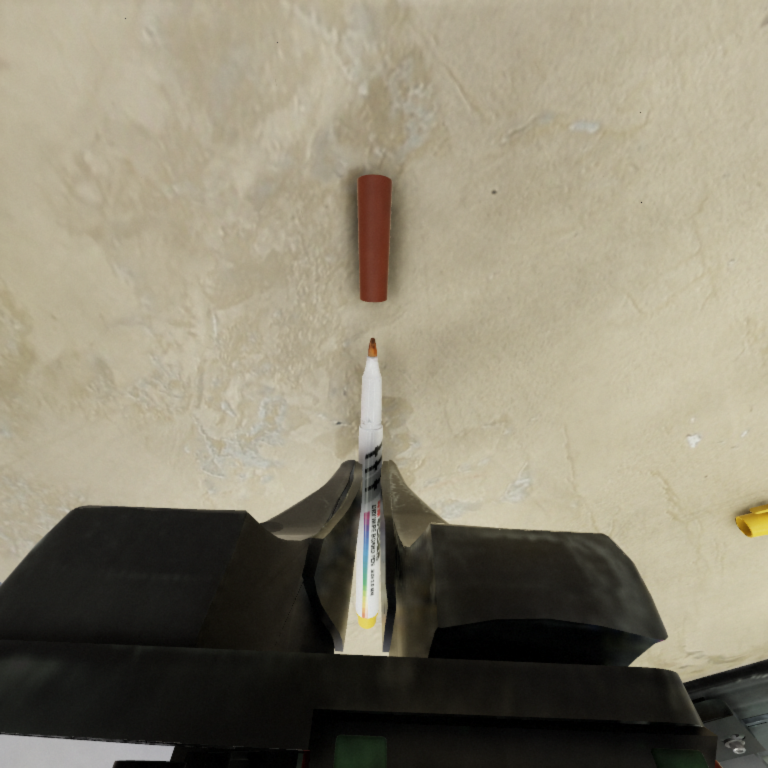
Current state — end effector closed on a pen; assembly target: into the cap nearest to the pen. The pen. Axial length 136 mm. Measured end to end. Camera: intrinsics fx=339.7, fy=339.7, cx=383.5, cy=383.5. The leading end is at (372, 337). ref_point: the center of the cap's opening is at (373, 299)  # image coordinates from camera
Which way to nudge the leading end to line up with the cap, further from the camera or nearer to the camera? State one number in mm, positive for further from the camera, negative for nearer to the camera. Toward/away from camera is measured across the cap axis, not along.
8.5

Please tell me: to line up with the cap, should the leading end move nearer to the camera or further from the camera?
Further

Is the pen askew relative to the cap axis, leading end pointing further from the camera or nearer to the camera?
Further

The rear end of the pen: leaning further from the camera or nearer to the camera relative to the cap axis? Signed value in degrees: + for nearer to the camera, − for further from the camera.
14
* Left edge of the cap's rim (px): (361, 298)
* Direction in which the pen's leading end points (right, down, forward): [0.03, -0.97, -0.23]
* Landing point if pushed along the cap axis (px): (373, 304)
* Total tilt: 14°
